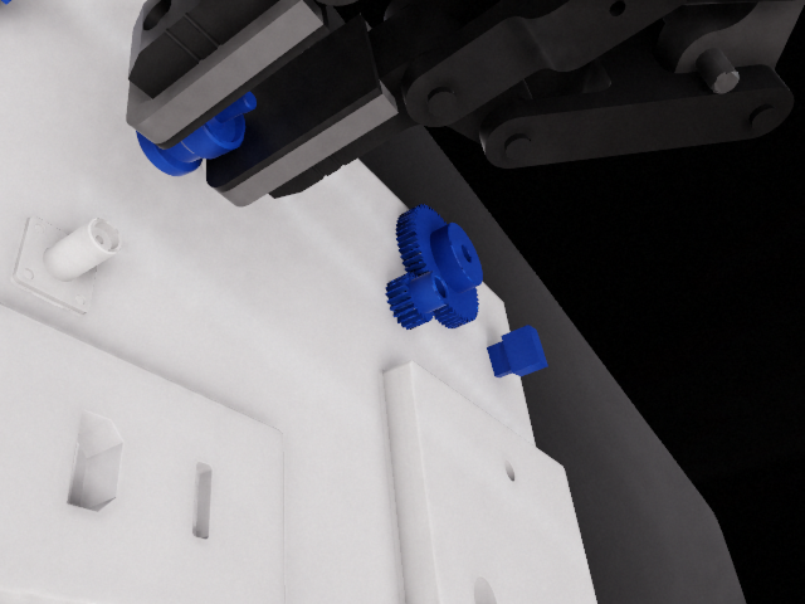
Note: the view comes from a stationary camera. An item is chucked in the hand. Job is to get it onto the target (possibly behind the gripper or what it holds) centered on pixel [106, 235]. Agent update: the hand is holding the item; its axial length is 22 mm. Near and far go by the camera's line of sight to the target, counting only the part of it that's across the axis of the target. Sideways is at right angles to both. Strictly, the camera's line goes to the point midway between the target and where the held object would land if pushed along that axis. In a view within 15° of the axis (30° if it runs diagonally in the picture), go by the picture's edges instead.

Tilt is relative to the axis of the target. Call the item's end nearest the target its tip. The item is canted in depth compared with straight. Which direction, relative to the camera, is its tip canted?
Away from the camera
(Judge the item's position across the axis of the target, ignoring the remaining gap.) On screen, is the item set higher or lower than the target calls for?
higher
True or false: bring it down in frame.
True
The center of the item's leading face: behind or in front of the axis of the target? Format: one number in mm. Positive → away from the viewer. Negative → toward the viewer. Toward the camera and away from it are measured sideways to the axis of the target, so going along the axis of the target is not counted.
-2.0
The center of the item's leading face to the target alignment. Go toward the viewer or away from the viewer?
away
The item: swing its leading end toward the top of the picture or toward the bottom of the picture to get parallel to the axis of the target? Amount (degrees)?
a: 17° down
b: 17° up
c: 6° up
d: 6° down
d
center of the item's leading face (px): [165, 141]
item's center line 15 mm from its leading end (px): [223, 112]
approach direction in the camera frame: [-0.84, 0.38, 0.40]
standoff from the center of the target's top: 26.7 mm
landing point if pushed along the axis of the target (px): [72, 202]
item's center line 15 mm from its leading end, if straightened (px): [223, 102]
